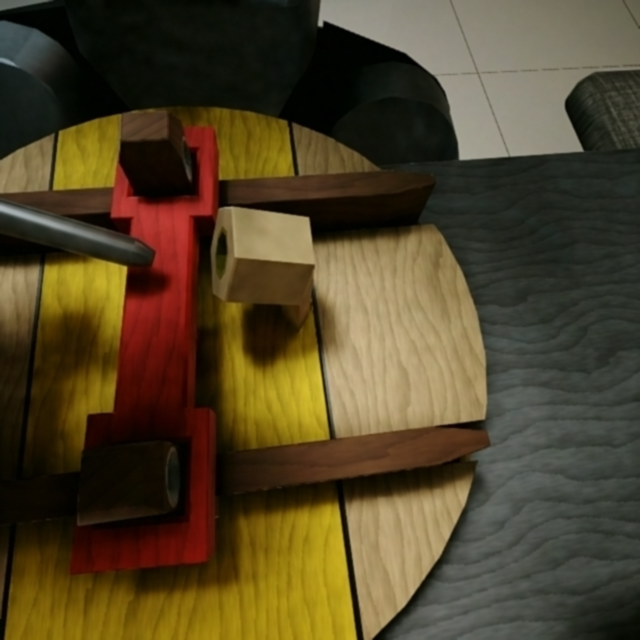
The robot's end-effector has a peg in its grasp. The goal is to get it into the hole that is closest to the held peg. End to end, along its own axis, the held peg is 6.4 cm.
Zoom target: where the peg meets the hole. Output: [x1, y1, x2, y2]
[0, 120, 310, 430]
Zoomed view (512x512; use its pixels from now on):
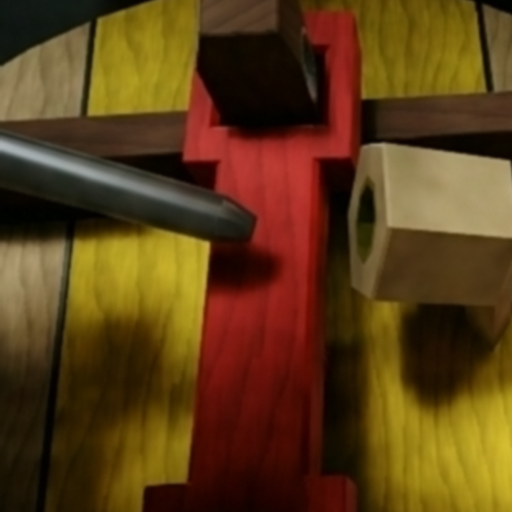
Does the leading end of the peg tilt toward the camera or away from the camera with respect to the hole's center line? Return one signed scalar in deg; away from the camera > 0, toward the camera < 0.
-7
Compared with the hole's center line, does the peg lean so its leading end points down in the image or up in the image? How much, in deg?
down, 12°
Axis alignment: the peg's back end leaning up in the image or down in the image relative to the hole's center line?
up
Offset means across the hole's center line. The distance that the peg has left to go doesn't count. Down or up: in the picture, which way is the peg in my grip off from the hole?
down
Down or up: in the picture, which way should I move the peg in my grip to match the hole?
up
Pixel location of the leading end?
(254, 228)
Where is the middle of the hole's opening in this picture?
(365, 220)
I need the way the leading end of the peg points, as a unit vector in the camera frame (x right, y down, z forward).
[0.90, 0.24, 0.36]
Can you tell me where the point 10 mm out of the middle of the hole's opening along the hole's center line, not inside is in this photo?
(301, 214)
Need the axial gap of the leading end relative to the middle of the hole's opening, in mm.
16.5 mm
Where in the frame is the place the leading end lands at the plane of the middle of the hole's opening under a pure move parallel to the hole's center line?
(363, 237)
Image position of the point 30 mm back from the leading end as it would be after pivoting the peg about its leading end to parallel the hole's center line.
(15, 209)
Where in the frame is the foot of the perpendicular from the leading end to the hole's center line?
(256, 209)
